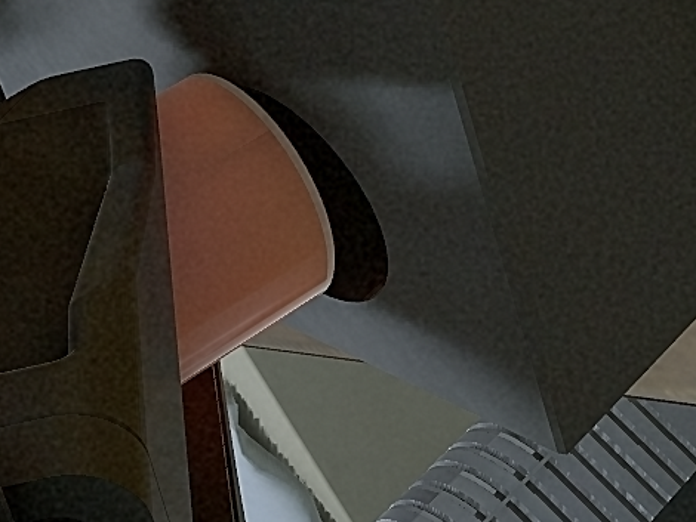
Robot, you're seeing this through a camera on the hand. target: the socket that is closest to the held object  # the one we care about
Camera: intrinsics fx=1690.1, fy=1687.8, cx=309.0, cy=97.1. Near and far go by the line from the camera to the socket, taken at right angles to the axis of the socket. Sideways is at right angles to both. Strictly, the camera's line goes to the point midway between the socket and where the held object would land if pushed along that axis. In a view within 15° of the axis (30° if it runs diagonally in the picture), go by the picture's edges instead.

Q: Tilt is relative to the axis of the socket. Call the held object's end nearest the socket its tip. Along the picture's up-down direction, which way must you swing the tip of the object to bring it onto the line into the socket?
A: Upward

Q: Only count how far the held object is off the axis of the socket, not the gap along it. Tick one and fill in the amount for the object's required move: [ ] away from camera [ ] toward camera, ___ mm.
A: Toward camera, 1.5 mm

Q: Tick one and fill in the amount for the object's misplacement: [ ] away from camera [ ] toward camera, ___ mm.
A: Away from camera, 1.5 mm

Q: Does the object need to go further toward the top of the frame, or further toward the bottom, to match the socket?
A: Further toward the bottom

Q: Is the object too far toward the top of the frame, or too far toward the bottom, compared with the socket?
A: Too far toward the top

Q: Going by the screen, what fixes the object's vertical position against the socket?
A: Bring it lower
